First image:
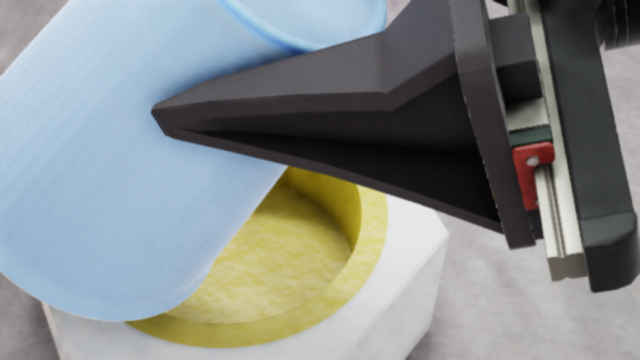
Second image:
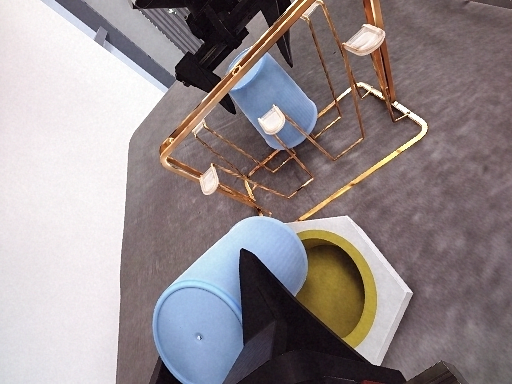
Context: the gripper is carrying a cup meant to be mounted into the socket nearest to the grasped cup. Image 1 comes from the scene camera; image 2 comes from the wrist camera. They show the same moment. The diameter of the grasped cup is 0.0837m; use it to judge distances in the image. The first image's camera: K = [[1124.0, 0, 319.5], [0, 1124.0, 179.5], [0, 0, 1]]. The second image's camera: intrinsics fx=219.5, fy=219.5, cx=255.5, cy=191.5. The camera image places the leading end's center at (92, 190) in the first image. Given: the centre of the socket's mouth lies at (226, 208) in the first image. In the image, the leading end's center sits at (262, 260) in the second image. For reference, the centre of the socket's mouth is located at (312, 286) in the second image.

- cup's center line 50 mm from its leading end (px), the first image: (172, 95)
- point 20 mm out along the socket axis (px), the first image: (225, 168)
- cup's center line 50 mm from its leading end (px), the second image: (242, 284)
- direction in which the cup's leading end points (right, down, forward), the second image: [0.31, -0.06, 0.95]
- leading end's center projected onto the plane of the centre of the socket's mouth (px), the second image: (278, 263)
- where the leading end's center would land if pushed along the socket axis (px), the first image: (103, 250)
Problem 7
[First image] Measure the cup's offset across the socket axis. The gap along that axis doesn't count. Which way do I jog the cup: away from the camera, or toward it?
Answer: away
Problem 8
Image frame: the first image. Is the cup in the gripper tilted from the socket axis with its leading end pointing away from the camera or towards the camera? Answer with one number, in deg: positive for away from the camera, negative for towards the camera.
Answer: 8
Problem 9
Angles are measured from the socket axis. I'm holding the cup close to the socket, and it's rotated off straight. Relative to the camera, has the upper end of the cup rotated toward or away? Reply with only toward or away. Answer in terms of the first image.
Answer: toward
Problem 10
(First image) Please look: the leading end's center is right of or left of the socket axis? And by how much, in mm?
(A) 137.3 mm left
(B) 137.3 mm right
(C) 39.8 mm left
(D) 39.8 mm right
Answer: C
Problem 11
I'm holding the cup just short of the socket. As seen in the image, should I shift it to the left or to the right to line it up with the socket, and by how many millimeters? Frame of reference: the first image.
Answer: To the right, 39.8 mm
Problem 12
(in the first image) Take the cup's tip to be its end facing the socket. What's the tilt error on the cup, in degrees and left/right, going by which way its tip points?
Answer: 30° left
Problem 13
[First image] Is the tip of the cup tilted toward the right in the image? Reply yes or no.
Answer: no
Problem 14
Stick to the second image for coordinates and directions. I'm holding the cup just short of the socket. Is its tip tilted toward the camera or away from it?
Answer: Away from the camera.
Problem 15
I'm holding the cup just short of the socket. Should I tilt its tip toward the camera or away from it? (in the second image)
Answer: Toward the camera.
